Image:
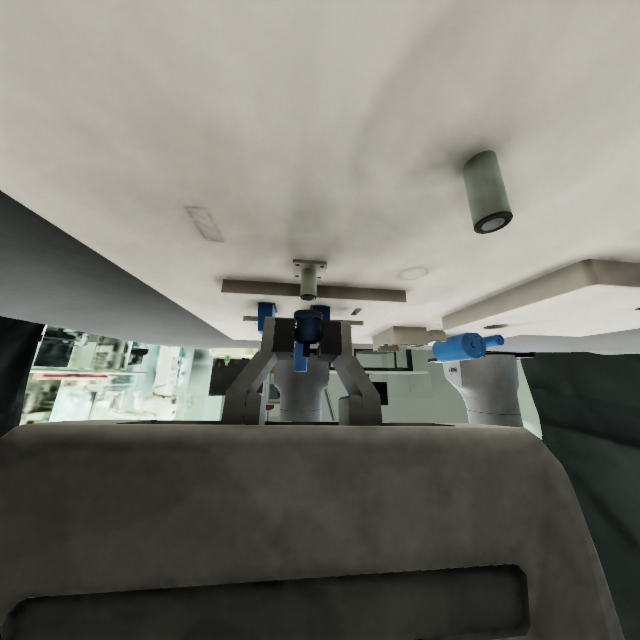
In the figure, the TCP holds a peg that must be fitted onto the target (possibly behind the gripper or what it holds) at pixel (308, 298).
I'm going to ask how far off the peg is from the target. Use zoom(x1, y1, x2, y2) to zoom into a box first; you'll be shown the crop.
zoom(250, 270, 360, 380)
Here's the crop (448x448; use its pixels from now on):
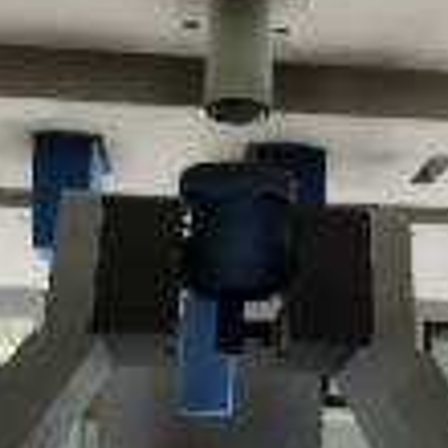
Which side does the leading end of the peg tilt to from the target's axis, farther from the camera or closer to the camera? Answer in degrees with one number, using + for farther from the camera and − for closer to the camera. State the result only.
-2
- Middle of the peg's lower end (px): (237, 176)
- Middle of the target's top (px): (237, 114)
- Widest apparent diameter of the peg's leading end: 117 px
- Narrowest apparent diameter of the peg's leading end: 31 px
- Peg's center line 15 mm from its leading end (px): (231, 295)
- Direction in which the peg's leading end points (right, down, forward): [0.04, -0.97, 0.23]
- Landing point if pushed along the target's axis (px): (238, 116)
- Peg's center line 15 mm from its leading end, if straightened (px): (234, 295)
